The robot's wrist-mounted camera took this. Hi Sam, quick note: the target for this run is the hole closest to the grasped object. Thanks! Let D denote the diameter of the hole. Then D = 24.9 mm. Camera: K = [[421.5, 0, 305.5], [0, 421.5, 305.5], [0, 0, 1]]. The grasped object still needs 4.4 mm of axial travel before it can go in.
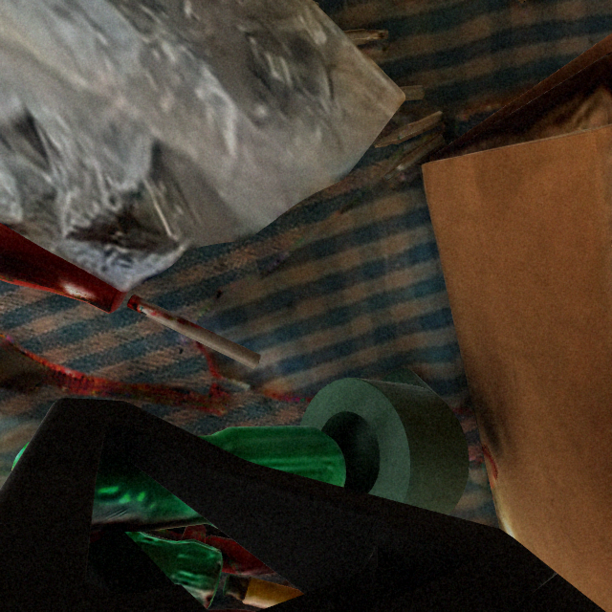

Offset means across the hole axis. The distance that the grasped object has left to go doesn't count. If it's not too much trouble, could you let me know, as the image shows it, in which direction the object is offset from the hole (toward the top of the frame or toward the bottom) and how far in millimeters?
Toward the bottom of the frame, 3 mm
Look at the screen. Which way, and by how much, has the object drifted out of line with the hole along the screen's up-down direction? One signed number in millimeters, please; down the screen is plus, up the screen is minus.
+3 mm
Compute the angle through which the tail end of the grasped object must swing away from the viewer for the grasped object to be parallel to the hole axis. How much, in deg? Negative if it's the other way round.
0
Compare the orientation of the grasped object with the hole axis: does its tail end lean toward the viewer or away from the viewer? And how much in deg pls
0°
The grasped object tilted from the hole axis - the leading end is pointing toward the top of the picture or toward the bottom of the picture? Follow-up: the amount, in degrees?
0°
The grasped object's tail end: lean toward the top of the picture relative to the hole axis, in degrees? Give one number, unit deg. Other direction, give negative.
0
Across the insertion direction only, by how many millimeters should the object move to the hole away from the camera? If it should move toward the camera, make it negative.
-5 mm
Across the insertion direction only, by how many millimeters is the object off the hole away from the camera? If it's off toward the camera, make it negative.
+5 mm
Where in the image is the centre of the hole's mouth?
(346, 454)
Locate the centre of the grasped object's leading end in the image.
(325, 467)
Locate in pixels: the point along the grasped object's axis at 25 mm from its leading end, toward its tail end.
(256, 474)
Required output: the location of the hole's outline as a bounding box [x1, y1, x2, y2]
[317, 411, 379, 500]
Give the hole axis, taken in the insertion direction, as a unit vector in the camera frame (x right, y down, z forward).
[0.74, 0.19, 0.65]
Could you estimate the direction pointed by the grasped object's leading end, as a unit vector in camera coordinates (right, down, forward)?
[0.74, 0.18, 0.65]
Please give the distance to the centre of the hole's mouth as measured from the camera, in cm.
13.3 cm
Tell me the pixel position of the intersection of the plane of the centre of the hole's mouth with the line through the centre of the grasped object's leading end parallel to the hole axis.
(335, 466)
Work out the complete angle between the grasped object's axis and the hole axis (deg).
0
